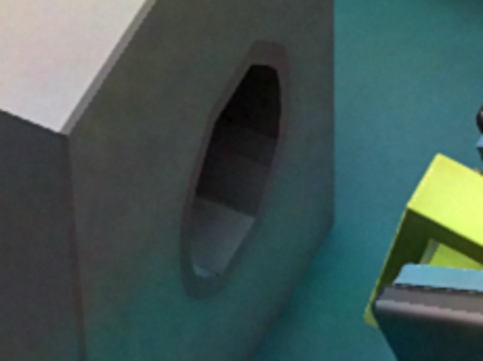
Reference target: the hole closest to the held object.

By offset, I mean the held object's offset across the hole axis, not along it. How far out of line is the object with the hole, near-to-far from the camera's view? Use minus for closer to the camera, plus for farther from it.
-7.6 mm

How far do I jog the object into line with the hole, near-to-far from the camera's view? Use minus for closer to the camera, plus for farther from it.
+7.6 mm

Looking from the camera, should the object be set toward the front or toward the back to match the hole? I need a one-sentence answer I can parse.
It should be set toward the back.

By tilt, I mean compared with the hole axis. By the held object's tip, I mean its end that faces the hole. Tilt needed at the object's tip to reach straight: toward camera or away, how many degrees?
Away, 10°

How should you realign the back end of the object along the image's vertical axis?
Tilt it up
